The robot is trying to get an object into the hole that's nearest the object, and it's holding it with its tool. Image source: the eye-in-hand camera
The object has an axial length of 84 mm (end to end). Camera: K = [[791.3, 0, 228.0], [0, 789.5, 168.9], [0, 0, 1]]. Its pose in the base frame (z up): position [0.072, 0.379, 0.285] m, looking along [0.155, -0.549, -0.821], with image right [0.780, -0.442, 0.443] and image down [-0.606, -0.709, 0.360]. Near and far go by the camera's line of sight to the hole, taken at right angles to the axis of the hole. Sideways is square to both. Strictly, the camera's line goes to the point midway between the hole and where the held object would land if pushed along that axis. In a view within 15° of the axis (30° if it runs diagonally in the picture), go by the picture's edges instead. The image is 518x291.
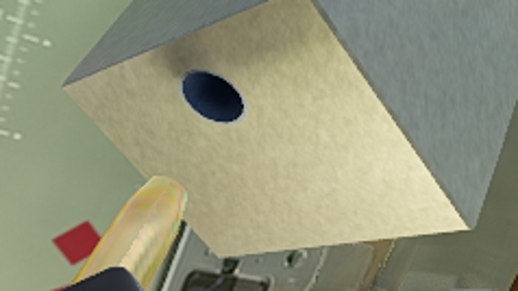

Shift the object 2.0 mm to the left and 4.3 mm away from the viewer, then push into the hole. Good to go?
No. That move goes the wrong way. Swing the object's back end 3° toward the viewer, pivoting on its leading end. Move the object 2.0 mm to the left and 4.3 mm toward the viewer. Then push it straight in.
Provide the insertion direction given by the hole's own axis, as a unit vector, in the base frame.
[0.84, 0.00, -0.54]
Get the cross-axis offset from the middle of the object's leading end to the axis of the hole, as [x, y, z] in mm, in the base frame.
[1.2, 4.3, 1.8]
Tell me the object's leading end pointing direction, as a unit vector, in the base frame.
[0.85, 0.05, -0.52]
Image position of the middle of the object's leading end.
[171, 184]
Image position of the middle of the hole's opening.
[212, 97]
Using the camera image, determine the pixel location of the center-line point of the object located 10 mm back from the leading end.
[139, 237]
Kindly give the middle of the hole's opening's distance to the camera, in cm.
12.3 cm
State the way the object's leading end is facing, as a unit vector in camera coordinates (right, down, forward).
[0.42, -0.74, 0.53]
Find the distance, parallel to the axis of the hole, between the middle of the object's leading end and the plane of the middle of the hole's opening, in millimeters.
14.6 mm
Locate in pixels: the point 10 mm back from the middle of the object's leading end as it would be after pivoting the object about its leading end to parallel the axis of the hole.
[138, 235]
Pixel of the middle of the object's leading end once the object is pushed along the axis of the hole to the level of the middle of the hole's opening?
[214, 119]
